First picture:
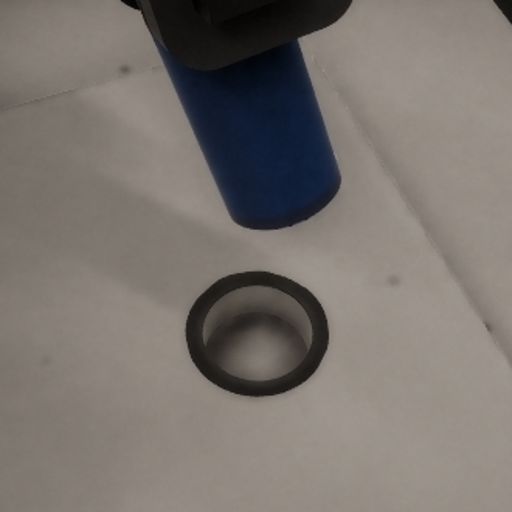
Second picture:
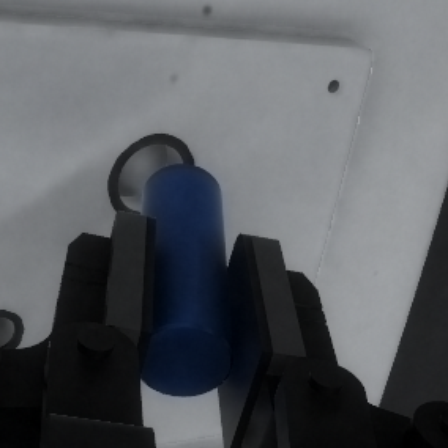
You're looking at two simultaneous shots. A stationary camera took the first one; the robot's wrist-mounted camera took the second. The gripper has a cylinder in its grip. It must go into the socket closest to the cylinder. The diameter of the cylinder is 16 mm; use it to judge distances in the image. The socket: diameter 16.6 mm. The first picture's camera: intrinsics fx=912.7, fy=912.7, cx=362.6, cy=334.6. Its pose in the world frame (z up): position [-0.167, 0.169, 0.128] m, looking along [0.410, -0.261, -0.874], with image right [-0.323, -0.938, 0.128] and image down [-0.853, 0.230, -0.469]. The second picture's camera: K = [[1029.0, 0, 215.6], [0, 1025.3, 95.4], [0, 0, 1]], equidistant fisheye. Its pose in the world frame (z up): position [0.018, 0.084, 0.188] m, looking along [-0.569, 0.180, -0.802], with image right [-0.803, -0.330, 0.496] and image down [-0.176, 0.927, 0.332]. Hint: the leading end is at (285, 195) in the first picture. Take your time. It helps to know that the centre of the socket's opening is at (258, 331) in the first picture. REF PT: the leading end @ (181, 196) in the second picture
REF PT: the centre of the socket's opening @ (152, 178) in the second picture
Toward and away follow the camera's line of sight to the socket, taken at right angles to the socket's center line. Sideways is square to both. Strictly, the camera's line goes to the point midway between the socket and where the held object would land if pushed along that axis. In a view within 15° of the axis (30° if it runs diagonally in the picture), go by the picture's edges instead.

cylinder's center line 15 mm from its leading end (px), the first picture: (248, 98)
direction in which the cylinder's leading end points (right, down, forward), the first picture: [0.25, 0.70, 0.67]
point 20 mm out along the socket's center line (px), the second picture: (195, 217)
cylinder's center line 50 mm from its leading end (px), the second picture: (183, 362)
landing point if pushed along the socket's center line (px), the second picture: (131, 152)
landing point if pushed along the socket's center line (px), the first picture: (277, 284)

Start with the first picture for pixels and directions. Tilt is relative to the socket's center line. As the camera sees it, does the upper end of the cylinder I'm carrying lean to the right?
No

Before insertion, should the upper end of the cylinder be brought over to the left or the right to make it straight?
right

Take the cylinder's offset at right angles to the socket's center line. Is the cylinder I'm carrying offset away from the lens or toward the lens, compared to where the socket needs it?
It's offset away from the lens.

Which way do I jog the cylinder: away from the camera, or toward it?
toward

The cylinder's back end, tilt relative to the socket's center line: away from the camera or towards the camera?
away

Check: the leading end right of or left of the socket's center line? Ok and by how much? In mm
right, 2 mm

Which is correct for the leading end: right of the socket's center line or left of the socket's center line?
right

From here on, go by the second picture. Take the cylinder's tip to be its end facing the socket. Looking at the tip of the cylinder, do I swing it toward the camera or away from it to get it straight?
Toward
